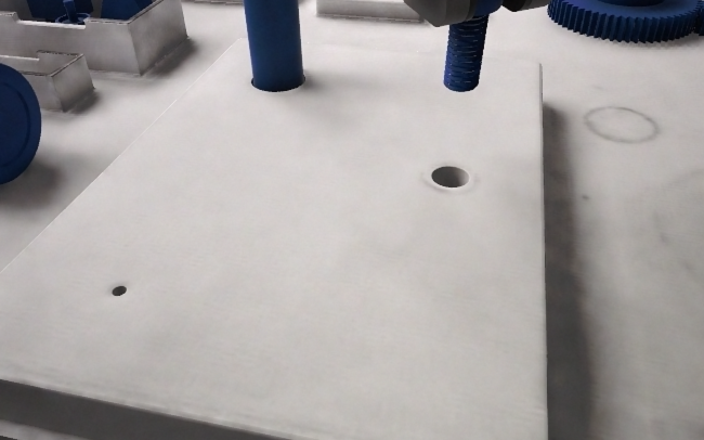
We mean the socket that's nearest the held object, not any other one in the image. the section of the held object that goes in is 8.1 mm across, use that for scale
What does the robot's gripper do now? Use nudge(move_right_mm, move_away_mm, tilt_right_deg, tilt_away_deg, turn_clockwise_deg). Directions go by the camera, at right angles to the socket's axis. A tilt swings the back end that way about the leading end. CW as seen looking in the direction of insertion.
nudge(-0.3, -8.9, -2, 8, 0)
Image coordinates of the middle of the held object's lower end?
(460, 83)
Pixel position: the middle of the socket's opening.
(450, 176)
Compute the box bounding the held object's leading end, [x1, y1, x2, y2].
[443, 73, 478, 93]
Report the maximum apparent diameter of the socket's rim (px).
38 px
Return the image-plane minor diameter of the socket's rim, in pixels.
21 px
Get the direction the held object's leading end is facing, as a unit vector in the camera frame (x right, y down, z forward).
[0.01, 0.71, 0.71]
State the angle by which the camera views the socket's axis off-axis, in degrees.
56°
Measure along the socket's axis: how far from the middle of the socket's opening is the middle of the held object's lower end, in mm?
20 mm
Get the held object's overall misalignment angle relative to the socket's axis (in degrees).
8°
